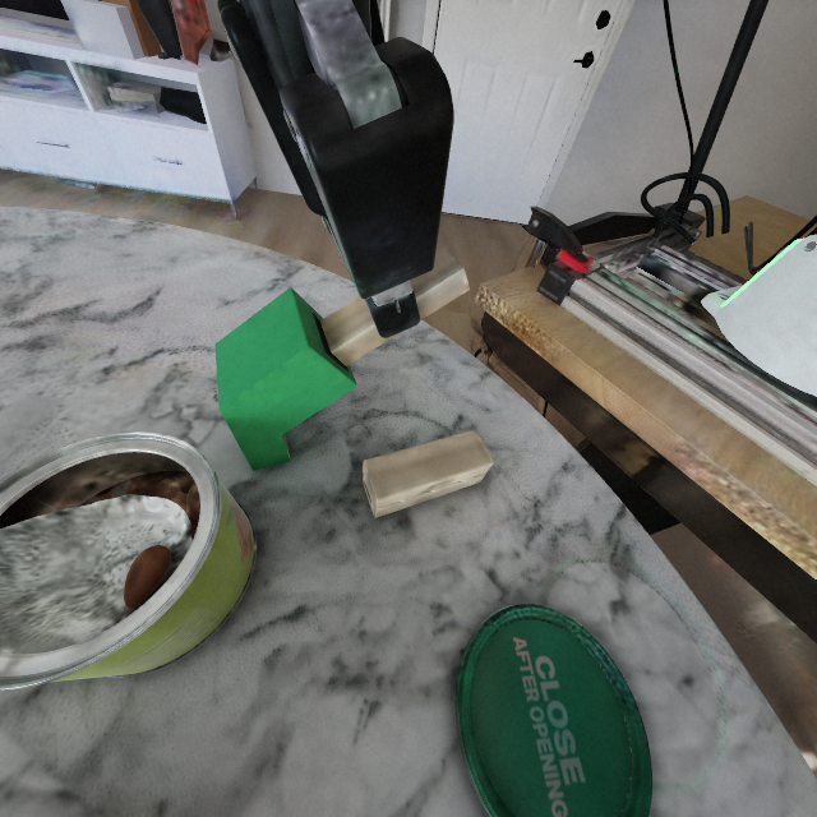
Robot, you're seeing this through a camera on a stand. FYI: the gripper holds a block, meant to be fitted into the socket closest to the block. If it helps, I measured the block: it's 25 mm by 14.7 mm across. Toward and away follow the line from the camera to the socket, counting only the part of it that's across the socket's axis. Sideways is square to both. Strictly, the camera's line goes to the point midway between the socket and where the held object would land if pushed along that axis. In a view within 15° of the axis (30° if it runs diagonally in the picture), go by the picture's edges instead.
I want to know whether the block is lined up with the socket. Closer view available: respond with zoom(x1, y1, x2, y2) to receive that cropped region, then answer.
zoom(320, 200, 560, 440)
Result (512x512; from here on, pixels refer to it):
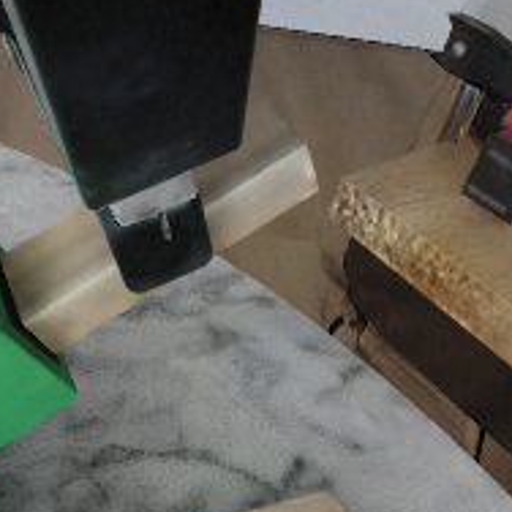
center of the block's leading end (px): (26, 306)
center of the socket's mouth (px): (21, 302)
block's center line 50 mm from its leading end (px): (197, 197)
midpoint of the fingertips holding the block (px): (151, 236)
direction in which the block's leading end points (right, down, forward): [-0.86, 0.50, 0.14]
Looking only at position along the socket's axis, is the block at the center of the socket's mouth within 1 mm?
yes
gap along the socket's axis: 0.9 mm
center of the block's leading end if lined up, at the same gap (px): (24, 300)
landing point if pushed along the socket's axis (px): (23, 308)
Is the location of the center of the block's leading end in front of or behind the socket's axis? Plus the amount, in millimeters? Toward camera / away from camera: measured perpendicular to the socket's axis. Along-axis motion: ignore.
Unclear from this view: probably between 11.0 mm in front and 0.0 mm. I'd look again from closer, or from another side.
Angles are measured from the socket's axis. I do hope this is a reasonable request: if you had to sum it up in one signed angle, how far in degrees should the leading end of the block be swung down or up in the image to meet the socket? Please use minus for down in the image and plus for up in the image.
-2°
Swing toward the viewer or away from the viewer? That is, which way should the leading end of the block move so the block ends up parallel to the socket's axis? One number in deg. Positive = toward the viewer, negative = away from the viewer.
-2
